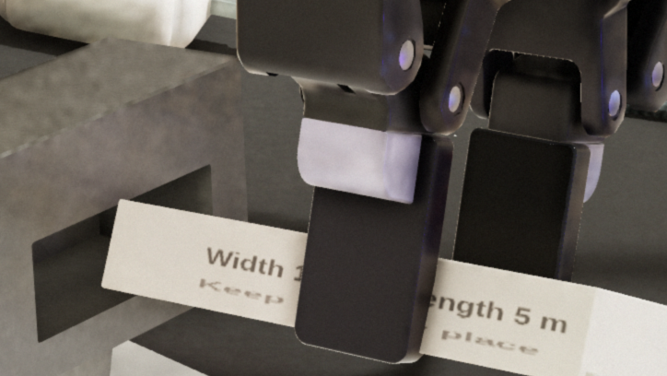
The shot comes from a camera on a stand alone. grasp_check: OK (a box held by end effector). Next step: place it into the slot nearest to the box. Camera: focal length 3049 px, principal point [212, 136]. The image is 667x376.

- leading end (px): [182, 258]
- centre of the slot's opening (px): [126, 250]
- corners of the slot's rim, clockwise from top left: [31, 243], [210, 163], [215, 257], [38, 343]
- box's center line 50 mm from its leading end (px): [422, 305]
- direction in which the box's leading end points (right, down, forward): [-0.84, -0.14, 0.53]
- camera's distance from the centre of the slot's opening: 55.1 cm
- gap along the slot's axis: 6.1 mm
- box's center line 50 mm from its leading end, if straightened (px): [412, 305]
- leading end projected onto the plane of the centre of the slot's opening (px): [155, 253]
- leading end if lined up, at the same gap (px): [153, 256]
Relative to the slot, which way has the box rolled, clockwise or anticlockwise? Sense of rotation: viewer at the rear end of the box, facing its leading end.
clockwise
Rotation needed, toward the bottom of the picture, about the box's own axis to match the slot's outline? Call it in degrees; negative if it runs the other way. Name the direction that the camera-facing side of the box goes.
24.4
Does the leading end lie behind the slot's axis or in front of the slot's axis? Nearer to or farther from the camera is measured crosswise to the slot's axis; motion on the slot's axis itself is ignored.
behind
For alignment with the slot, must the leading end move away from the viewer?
no
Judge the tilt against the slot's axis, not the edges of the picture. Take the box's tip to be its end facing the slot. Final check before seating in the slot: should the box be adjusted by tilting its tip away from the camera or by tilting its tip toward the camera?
It should be adjusted by tilting its tip 3.8° away from the camera.
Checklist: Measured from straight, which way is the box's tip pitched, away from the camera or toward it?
The tip is pitched 3.8° toward the camera.
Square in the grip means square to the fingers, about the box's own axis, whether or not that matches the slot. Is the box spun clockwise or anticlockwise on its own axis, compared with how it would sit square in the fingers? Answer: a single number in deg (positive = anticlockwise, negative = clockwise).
-7.0
